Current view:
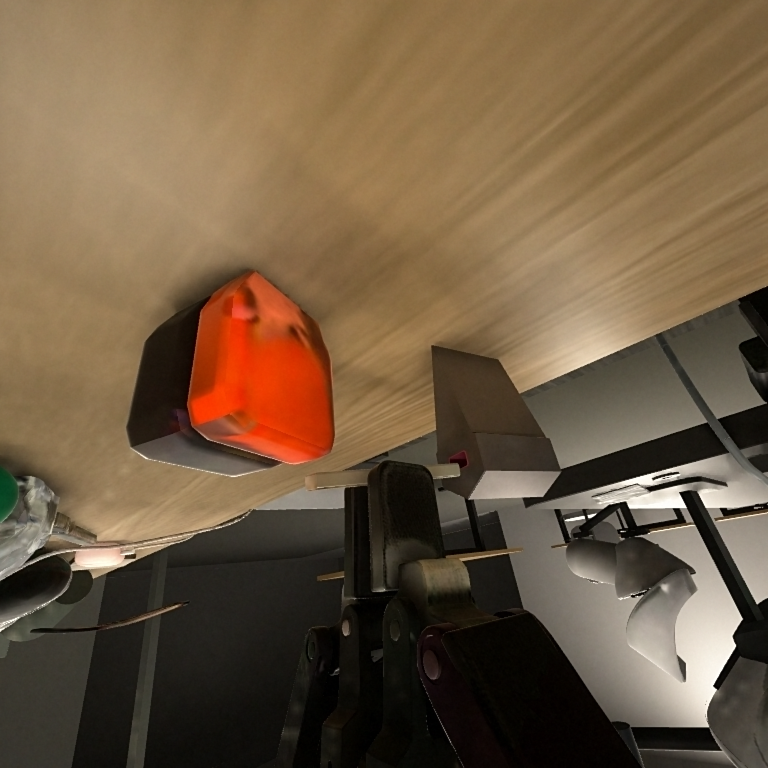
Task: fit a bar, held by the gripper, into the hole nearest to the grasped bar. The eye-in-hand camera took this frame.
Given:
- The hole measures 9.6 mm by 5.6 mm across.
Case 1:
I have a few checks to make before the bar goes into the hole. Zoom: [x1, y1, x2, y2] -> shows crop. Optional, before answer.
[430, 420, 530, 520]
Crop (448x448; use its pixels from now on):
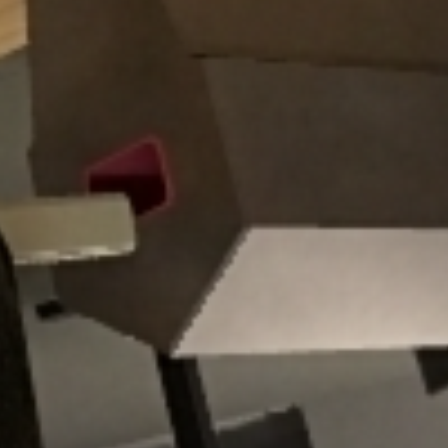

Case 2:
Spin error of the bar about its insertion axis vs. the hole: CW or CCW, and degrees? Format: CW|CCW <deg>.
CW 11

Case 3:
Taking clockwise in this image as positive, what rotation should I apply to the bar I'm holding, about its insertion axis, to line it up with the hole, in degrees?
-11°

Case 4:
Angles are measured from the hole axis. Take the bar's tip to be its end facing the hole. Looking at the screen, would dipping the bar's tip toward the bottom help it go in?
Yes

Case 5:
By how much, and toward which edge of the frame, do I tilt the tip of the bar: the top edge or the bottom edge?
4° toward the bottom edge

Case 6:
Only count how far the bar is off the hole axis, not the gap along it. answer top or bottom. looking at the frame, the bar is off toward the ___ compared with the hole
bottom

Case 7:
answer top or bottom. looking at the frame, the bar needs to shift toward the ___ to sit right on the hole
top

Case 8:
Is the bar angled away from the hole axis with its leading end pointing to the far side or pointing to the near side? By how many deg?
Far side, 4°

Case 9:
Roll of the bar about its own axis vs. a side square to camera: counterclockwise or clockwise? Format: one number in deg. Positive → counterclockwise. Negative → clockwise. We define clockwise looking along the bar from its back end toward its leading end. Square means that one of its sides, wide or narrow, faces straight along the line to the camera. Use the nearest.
2
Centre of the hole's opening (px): (126, 186)
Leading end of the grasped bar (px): (98, 226)
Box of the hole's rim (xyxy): [86, 138, 169, 233]
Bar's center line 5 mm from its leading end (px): (56, 229)
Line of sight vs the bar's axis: 46°
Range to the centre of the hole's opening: 15.5 cm
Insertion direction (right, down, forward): [0.86, 0.12, 0.49]

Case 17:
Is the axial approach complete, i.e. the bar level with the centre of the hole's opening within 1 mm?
No
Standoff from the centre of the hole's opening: 3 mm
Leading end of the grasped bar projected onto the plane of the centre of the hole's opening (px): (127, 226)
